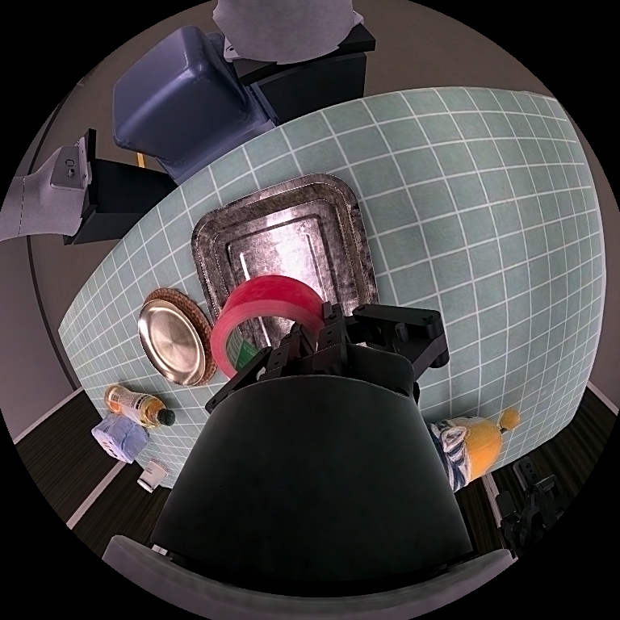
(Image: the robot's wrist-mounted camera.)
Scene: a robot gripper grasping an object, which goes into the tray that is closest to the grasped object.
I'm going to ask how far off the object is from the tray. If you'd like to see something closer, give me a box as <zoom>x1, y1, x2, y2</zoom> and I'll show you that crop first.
<zoom>150, 60, 520, 430</zoom>
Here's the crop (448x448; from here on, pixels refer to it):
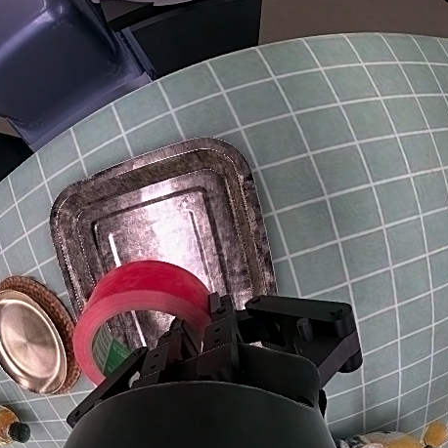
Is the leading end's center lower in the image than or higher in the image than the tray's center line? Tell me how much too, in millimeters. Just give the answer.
lower, 5 mm
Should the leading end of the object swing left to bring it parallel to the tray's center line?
no
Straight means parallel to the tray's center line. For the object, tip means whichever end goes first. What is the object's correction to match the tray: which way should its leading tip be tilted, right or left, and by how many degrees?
Right, 11.8 degrees
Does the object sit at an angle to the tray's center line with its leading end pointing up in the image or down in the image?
up
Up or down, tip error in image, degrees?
Up 14.0°
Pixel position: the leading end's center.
(152, 320)
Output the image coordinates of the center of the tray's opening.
(166, 306)
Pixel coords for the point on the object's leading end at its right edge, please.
(217, 316)
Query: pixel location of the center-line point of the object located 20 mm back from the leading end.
(150, 336)
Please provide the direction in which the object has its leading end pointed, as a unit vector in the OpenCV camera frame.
[-0.06, -0.52, 0.85]
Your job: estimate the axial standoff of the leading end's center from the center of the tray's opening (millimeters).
23 mm
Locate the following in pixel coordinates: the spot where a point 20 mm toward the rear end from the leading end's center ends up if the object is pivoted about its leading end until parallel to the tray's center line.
(144, 330)
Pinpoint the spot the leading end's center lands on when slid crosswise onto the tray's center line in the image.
(159, 315)
